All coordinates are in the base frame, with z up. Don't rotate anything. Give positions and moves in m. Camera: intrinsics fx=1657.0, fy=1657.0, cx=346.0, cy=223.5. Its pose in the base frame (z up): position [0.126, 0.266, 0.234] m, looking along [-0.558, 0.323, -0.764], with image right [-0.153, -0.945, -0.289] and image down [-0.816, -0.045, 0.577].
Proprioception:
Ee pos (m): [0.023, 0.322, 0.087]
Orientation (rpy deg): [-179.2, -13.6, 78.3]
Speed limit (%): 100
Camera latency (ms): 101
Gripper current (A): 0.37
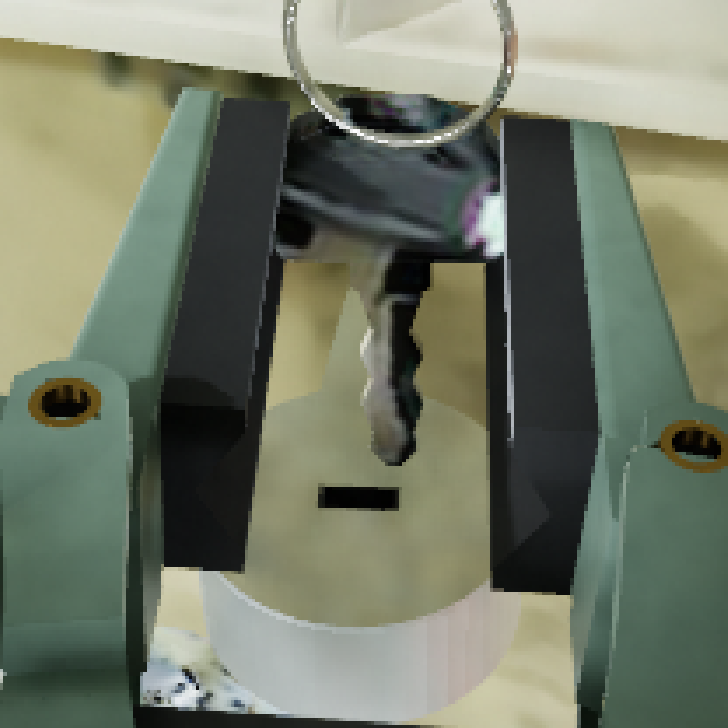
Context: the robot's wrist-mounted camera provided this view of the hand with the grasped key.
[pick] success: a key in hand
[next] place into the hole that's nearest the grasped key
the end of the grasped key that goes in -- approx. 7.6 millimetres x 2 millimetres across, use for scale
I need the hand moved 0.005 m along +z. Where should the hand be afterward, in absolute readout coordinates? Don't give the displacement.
[0.023, 0.322, 0.092]
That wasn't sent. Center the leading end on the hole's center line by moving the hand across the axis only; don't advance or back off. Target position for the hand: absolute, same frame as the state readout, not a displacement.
[0.024, 0.326, 0.091]
